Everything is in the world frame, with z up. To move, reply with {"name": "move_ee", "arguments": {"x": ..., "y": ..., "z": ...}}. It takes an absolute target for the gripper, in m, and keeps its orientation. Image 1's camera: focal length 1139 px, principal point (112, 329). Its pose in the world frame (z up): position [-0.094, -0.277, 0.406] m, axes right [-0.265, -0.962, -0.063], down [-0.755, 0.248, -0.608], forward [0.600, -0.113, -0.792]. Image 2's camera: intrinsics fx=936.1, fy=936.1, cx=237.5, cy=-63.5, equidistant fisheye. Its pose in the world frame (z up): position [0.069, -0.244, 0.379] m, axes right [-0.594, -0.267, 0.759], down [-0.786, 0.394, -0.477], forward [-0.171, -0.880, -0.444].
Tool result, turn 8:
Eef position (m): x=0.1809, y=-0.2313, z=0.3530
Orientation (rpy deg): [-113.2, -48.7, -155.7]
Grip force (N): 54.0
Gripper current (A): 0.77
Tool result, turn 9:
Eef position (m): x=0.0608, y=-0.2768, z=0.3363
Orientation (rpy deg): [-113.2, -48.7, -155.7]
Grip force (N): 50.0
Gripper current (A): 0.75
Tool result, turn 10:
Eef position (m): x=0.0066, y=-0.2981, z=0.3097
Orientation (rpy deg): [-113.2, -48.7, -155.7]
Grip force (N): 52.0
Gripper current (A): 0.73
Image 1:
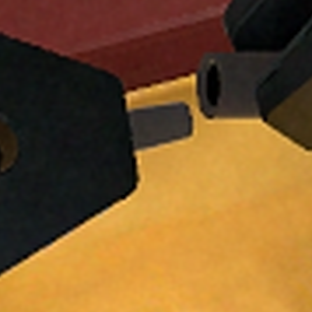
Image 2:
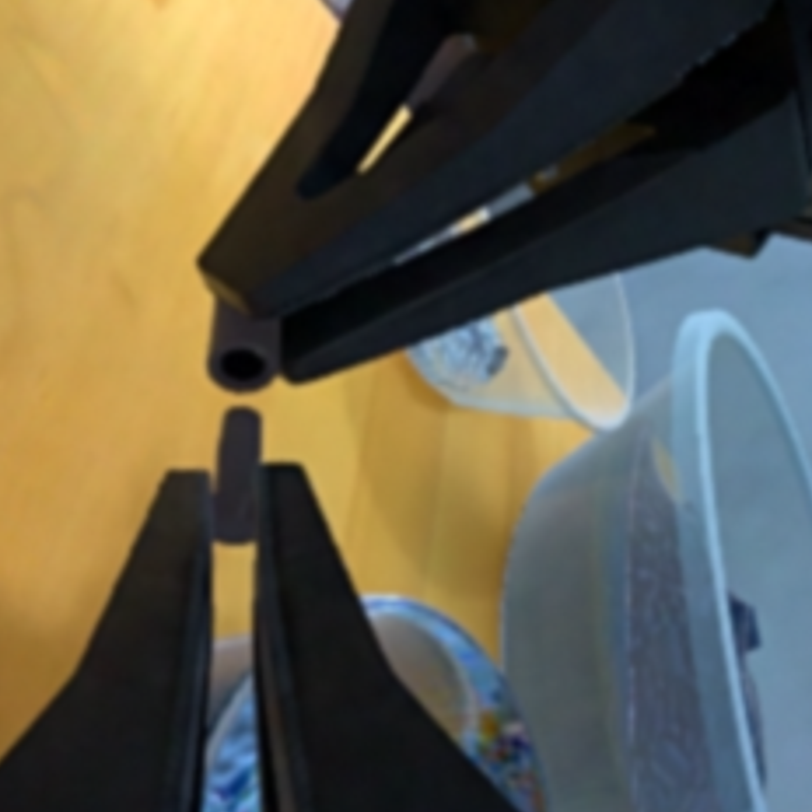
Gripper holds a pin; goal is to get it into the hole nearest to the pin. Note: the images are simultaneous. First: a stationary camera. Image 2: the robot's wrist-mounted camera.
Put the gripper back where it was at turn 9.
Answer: {"name": "move_ee", "arguments": {"x": 0.0608, "y": -0.2768, "z": 0.3363}}
